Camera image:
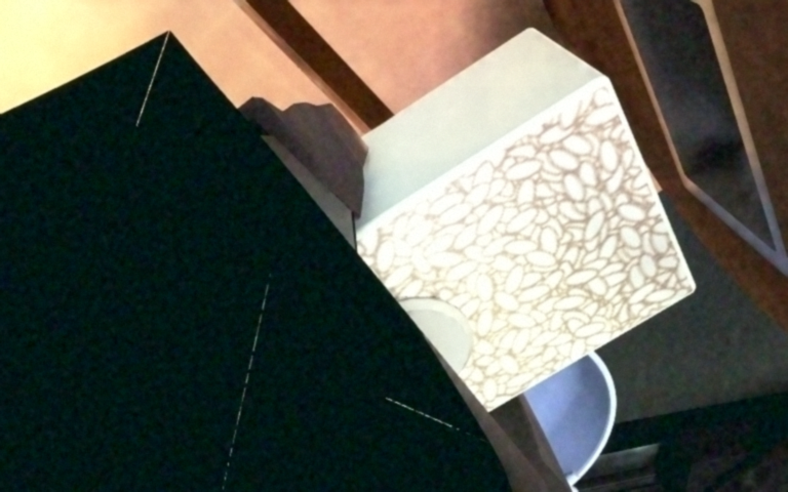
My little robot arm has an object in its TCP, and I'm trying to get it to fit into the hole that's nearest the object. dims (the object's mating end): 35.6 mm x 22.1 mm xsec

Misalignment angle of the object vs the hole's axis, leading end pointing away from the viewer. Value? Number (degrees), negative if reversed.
+2
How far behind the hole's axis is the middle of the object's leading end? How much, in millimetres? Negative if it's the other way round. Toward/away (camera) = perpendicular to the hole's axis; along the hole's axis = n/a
+0.4
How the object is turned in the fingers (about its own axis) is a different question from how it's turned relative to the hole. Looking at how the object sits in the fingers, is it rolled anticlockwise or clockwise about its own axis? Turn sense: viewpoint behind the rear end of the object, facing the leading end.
Clockwise
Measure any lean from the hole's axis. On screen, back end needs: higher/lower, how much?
Higher, 2°
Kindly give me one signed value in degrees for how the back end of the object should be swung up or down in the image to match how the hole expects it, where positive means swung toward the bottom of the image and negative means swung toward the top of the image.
-2°
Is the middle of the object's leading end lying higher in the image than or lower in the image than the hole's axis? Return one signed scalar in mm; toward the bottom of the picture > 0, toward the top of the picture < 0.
+0.5
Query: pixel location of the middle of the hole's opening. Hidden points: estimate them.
x=691, y=109
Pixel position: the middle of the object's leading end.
x=616, y=157
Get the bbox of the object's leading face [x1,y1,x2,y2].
[531, 22, 700, 291]
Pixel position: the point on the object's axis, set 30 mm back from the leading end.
x=423, y=276
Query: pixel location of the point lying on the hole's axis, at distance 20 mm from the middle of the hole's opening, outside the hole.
x=553, y=189
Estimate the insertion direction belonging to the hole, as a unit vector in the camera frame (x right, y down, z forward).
[0.85, -0.50, -0.16]
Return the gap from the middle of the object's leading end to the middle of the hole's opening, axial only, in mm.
10.9 mm
